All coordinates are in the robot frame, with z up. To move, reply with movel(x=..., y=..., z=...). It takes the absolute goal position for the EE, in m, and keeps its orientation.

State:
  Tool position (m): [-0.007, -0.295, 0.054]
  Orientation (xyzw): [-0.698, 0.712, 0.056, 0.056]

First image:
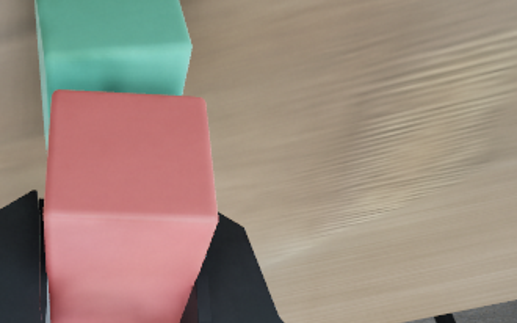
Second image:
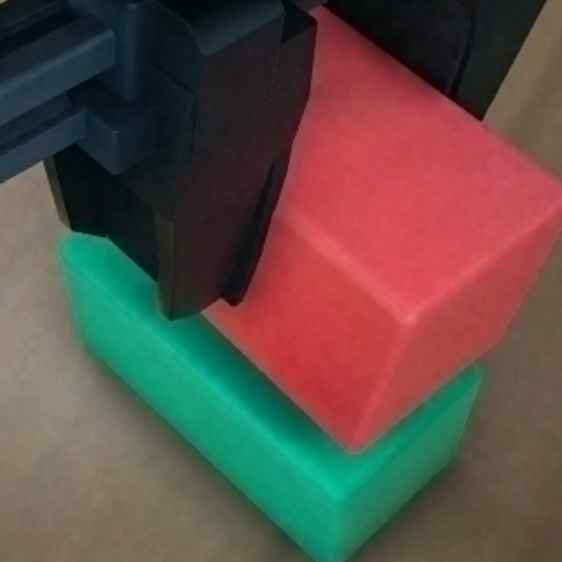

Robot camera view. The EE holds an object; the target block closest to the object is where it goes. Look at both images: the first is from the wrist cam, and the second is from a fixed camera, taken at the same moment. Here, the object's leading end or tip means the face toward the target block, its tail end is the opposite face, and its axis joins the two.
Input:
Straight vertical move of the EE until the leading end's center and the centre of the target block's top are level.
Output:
movel(x=-0.007, y=-0.295, z=0.042)
